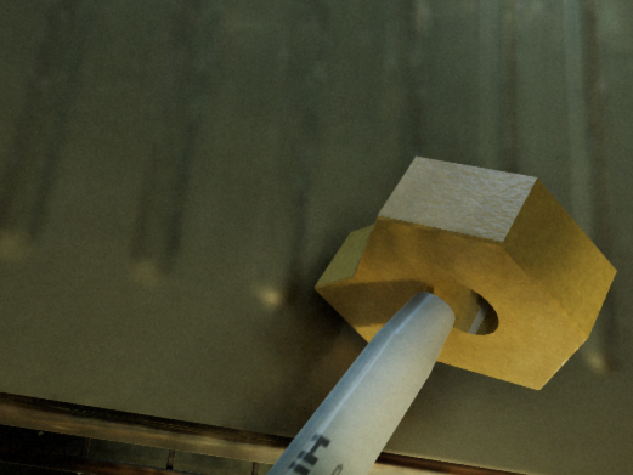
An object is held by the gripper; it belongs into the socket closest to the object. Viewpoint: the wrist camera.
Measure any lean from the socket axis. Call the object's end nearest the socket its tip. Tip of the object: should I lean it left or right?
Left.
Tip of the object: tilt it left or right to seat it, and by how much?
Left by 5.1°
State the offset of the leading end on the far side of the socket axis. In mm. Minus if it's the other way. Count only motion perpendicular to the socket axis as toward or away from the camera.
-2.0
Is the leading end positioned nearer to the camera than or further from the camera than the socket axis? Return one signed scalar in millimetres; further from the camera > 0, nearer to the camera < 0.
-2.0
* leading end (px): (434, 307)
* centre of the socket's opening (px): (460, 308)
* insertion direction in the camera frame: [0.45, -0.66, 0.60]
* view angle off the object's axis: 60.9°
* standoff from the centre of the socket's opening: 4.0 mm
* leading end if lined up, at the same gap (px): (452, 323)
